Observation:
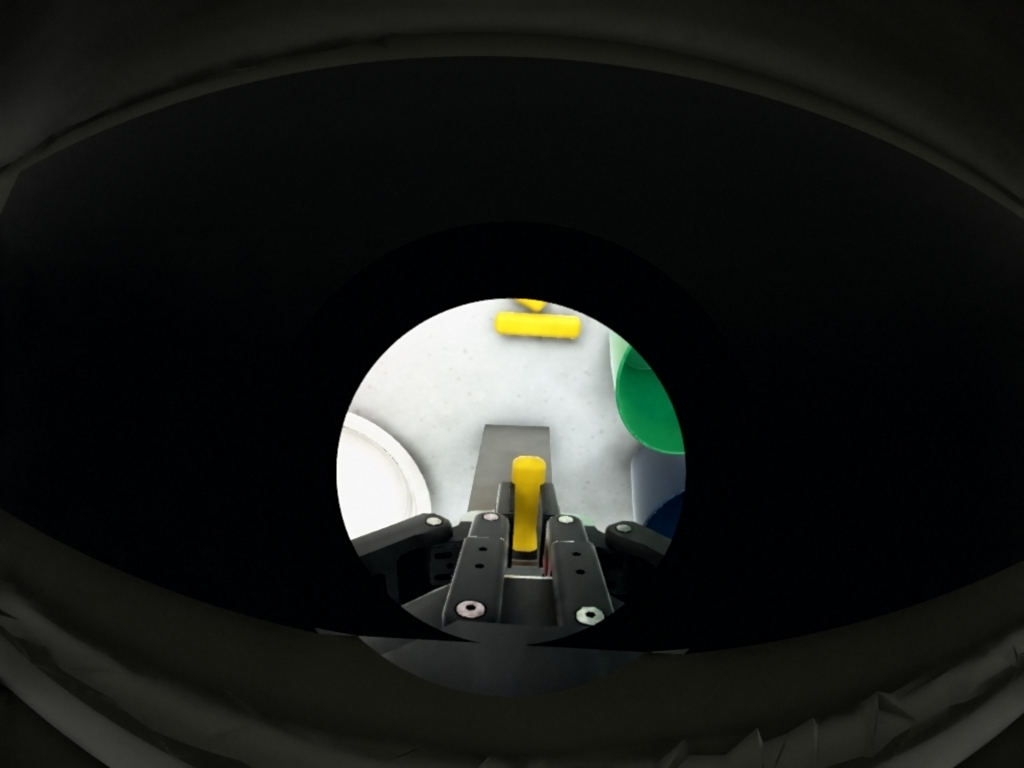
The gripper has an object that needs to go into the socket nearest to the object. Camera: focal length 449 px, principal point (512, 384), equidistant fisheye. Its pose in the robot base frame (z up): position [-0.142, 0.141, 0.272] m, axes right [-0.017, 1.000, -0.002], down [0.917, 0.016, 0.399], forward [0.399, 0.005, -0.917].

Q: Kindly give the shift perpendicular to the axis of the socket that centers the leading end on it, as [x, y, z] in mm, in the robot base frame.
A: [0.0, 0.6, -1.6]
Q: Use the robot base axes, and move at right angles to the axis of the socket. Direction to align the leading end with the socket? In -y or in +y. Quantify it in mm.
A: +y, 0.6 mm
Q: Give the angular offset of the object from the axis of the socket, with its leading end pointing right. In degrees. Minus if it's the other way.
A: -1
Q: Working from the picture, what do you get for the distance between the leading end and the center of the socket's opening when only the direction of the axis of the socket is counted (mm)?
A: 3.6 mm
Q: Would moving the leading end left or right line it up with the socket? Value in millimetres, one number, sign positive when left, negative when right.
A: -0.6
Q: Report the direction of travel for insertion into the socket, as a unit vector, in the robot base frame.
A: [1.00, 0.00, 0.00]
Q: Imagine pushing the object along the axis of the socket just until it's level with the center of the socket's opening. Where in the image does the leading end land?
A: (523, 553)
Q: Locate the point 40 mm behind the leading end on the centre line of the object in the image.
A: (529, 470)
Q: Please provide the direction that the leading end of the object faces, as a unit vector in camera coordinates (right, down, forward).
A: [-0.05, 0.96, 0.27]
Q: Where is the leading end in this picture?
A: (523, 548)
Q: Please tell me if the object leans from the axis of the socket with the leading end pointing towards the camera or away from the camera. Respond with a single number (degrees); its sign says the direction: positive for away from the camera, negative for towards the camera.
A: -8
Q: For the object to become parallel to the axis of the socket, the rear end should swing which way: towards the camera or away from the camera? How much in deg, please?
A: towards, 8 deg
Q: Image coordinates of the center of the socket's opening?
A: (524, 551)
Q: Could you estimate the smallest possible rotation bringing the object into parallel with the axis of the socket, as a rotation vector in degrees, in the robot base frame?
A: [0, 8, 2]
